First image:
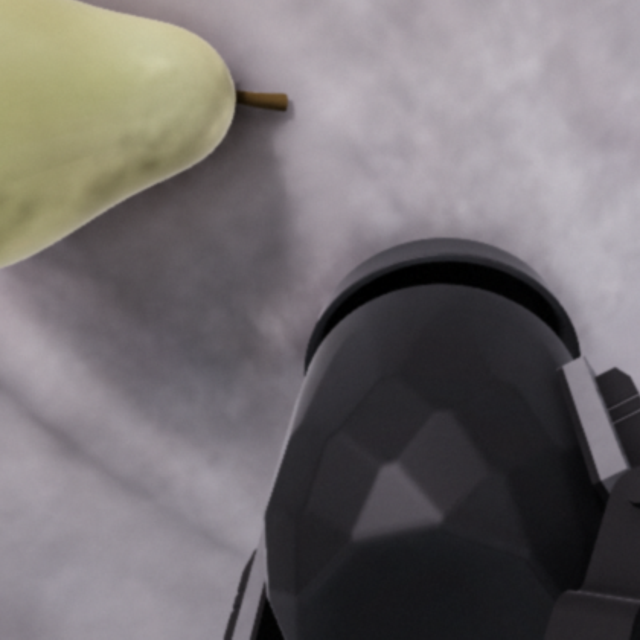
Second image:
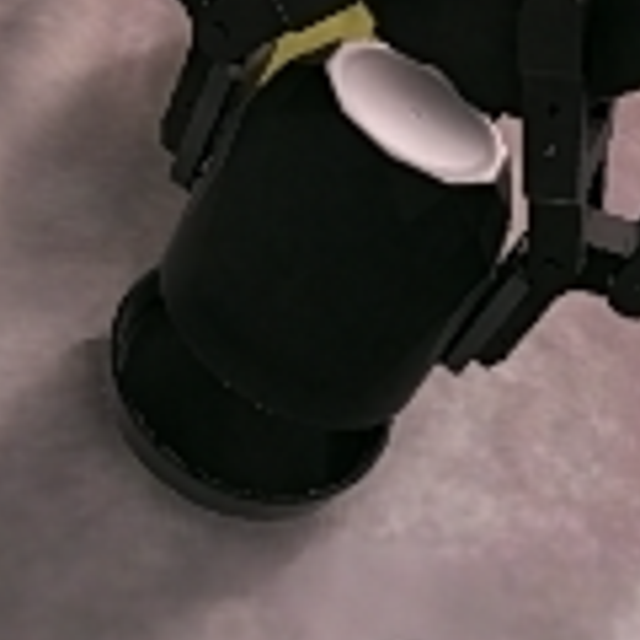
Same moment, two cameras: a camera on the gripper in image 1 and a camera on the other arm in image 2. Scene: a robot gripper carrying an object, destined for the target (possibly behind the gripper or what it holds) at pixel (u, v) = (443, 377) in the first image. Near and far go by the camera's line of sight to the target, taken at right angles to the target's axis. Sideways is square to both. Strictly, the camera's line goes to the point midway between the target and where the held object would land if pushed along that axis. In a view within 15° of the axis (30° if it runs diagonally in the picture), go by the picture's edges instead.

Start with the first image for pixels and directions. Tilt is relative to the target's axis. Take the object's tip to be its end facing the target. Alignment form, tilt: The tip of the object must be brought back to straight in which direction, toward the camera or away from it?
The tip must be brought back 8° toward the camera.
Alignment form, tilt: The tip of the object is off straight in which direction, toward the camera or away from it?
The tip is off straight by 8° away from the camera.
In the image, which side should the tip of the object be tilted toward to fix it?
Left
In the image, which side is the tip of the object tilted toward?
Right
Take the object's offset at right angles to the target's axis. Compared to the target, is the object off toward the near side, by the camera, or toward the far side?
Toward the near side, 4.8 mm.
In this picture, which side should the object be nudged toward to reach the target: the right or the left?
It should be nudged toward the right.
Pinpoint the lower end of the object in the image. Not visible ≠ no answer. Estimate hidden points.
[442, 415]
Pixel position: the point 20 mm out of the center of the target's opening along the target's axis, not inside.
[447, 424]
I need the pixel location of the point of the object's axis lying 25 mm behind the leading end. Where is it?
[440, 478]
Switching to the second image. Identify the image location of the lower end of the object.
[296, 315]
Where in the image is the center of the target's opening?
[259, 370]
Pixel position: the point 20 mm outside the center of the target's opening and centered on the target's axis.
[282, 328]
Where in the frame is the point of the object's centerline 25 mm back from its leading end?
[336, 247]
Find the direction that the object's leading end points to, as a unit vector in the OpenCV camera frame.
[-0.46, 0.54, 0.71]
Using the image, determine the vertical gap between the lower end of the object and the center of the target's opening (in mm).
21.9
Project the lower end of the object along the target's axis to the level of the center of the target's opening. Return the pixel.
[269, 361]
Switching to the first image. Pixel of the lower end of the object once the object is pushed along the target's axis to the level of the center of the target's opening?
[438, 364]
